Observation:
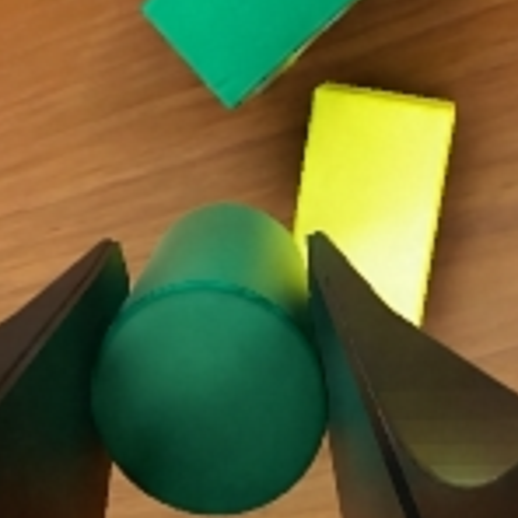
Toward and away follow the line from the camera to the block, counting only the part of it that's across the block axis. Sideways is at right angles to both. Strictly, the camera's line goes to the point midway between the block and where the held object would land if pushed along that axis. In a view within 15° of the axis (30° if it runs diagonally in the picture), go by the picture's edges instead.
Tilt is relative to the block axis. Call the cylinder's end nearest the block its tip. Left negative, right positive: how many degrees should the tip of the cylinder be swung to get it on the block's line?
8.5°
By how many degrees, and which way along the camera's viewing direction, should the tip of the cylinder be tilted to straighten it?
7.0° toward the camera
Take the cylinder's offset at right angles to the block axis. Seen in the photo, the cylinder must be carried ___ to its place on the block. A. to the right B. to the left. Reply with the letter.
A
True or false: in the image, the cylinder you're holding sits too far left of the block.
True
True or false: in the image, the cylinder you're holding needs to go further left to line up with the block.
False
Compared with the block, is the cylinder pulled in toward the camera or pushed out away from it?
Pushed out
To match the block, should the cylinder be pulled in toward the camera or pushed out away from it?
Pulled in
